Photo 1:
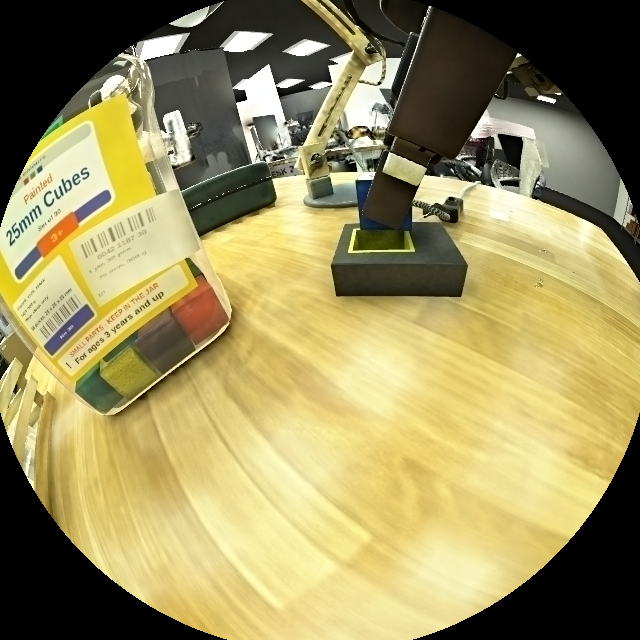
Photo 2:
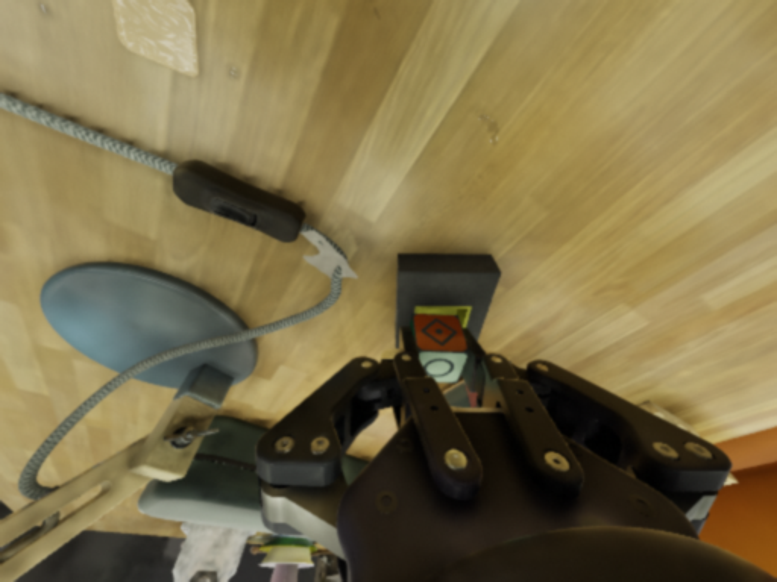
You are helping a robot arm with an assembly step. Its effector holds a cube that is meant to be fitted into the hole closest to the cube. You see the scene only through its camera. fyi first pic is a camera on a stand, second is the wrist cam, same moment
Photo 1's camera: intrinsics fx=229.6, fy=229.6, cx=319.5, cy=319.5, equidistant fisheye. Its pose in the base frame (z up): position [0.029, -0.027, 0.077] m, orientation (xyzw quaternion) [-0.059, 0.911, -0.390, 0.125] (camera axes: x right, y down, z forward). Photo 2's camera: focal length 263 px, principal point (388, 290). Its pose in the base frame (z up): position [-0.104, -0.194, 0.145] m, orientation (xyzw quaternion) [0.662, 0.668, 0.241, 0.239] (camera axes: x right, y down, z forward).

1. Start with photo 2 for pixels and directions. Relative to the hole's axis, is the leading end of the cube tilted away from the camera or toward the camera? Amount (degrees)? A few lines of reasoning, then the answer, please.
Leading end at (430, 330)
20 mm back along its center line: (435, 355)
If it were straight, that would be at (435, 355)
The difference has a component of 0.3 px toward the camera
At about 1.02 px/mm, that's 0.3 / 1.02 = 0.3 mm
Its back end leans asin(0.3 / 20) = 1° that way, so its leading end points away from the camera
=> 1 degree away
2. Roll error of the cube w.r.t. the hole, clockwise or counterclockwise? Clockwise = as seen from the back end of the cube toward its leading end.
clockwise
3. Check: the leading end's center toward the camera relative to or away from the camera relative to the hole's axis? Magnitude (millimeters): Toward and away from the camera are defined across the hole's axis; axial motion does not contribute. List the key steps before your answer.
Photo 2: leading end at (430, 330), hole at (439, 325)
Photo 1: leading end at (386, 221), hole at (380, 238)
Let g be the gap along the axis, d the offset away from photo 2's camera, and s the offset to the right in photo 2
s ≈ -6.4 mm
In photo 2 it looks 2.0 mm out along the axis: 0.75 g + 0.67 d + 0.02 s = 2.0
In photo 1 it looks 4.2 mm across the axis (right is positive): -0.97 d + 0.24 s = 4.2
Solving: g = 8.1 mm, d = -5.9 mm
=> 5.9 mm toward
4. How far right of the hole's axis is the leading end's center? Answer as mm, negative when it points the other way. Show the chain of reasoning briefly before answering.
Leading end at (430, 330), hole at (439, 325)
Gap along the axis ≈ 8.0 mm
Pushed straight in, it lands at (429, 321)
Its miss has a component of 9.5 px left
Scale that way ≈ 1.48 px/mm
Offset = 9.5 / 1.48 = 6.4 mm
=> -6.4
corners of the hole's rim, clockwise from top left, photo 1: (356, 229), (404, 228), (410, 249), (352, 250)
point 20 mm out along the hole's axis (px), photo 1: (378, 206)
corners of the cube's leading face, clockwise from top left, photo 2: (411, 313), (458, 315), (447, 345), (406, 344)
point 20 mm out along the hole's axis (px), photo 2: (444, 349)
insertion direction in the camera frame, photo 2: [0.00, -0.64, 0.77]
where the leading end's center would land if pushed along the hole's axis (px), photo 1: (387, 233)
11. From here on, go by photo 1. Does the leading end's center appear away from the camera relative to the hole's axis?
yes
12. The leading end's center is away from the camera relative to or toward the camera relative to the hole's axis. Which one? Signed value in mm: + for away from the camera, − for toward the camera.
7.7
